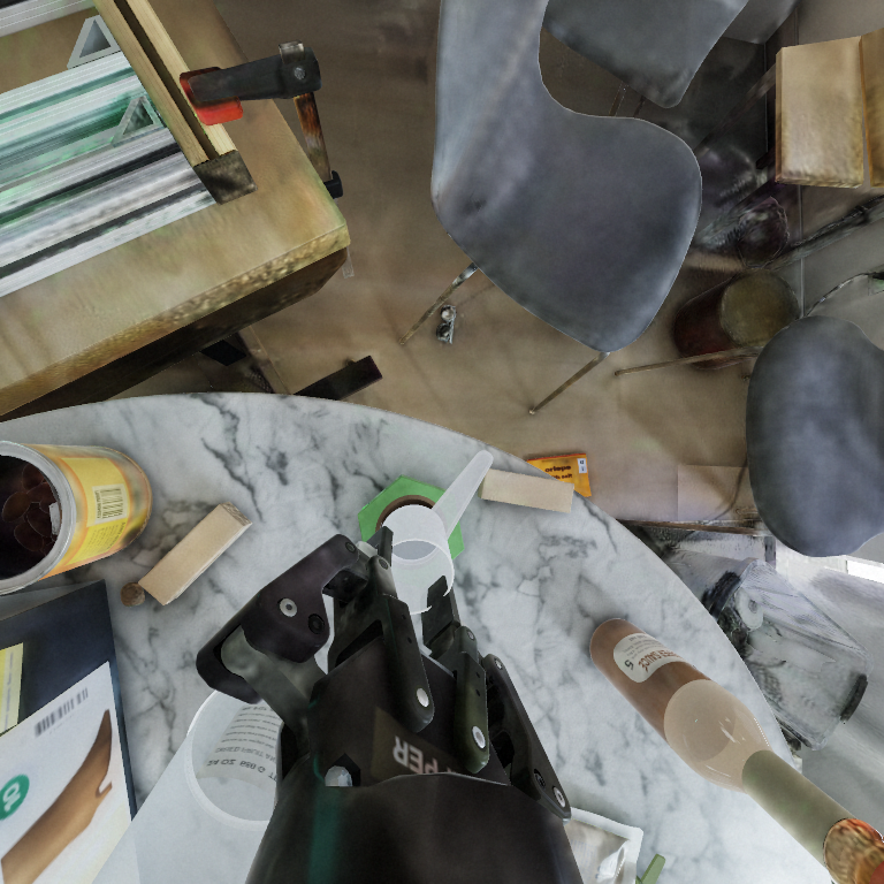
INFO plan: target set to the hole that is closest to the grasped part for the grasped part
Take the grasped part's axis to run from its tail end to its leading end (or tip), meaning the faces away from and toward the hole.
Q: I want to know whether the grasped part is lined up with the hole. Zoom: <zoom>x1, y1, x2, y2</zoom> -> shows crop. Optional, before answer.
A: <zoom>330, 440, 470, 580</zoom>
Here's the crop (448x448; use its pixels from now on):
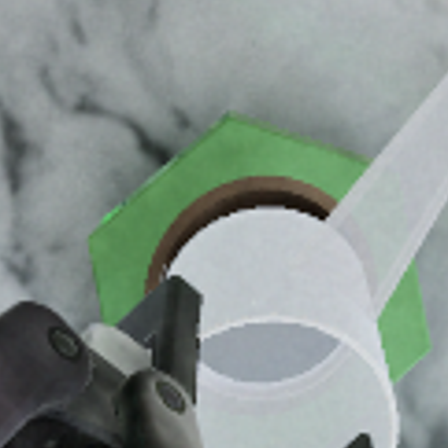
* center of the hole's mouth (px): (262, 295)
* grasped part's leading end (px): (265, 300)
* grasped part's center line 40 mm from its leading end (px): (267, 411)
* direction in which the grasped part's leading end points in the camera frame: [-0.09, -0.23, 0.97]
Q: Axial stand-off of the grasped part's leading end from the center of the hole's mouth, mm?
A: Unclear when looking along the axis: probably 0 to 21 mm. A look from the side would help.
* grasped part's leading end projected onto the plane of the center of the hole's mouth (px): (264, 293)
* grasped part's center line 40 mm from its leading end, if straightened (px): (271, 351)
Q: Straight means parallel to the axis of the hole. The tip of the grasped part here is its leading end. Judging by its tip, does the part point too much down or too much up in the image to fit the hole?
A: up
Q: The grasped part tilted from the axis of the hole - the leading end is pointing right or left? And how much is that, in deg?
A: right, 1.0°
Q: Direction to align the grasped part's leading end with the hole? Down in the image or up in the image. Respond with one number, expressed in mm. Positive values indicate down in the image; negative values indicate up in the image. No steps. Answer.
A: 0.4
